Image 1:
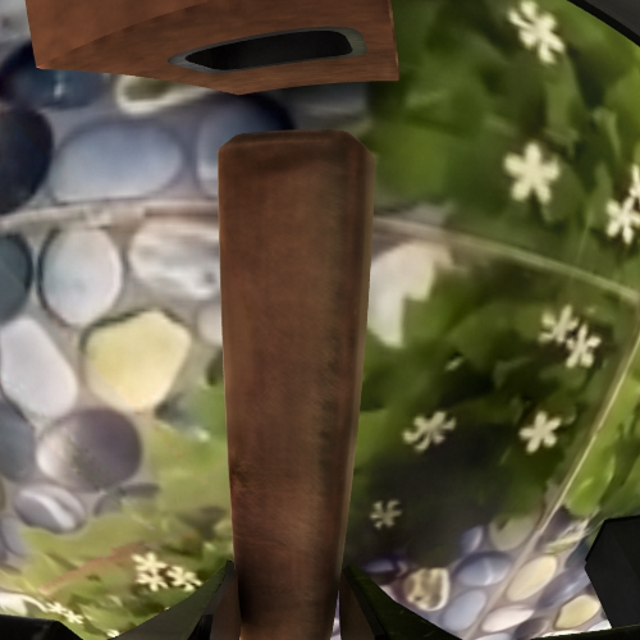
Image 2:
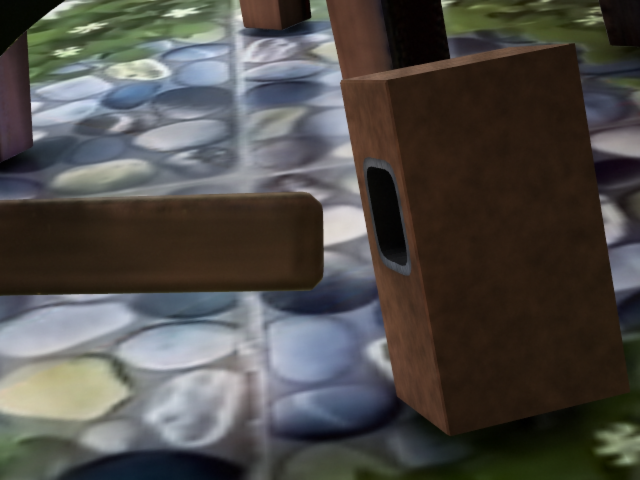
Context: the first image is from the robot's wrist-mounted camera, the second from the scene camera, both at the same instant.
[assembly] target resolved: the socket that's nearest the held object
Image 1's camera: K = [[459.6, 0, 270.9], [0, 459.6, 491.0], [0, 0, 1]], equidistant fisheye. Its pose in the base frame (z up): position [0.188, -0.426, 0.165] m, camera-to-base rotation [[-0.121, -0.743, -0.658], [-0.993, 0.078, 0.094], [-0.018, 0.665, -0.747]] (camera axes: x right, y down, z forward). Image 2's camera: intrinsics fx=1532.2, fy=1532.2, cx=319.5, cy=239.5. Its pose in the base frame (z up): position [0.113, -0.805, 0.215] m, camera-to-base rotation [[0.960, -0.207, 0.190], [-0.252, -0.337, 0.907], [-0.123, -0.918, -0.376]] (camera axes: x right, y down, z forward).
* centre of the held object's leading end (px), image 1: (299, 139)
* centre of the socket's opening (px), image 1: (272, 51)
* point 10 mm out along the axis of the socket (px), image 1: (278, 94)
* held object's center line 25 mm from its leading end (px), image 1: (298, 250)
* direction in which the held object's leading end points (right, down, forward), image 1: [0.01, -0.84, -0.54]
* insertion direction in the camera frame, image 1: [-0.12, -0.74, -0.66]
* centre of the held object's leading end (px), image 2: (317, 240)
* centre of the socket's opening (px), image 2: (386, 215)
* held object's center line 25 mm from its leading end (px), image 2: (224, 241)
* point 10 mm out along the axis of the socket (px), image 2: (351, 222)
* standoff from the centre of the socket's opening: 21 mm
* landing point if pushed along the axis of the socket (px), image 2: (390, 224)
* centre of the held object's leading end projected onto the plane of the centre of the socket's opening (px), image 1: (288, 51)
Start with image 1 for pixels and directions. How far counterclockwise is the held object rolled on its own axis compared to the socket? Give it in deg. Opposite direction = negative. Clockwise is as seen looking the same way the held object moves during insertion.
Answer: 3
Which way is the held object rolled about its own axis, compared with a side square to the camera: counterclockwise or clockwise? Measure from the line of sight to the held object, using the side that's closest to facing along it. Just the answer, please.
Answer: counterclockwise
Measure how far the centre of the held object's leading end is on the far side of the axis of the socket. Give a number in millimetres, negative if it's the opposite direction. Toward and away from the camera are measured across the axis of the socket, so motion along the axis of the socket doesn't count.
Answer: 2
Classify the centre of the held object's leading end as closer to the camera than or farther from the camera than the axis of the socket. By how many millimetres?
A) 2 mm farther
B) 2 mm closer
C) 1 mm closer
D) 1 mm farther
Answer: A
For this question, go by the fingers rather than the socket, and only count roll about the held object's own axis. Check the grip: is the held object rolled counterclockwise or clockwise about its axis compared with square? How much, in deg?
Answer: 17° counterclockwise
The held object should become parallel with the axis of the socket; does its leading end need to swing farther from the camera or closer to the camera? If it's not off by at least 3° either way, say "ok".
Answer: closer
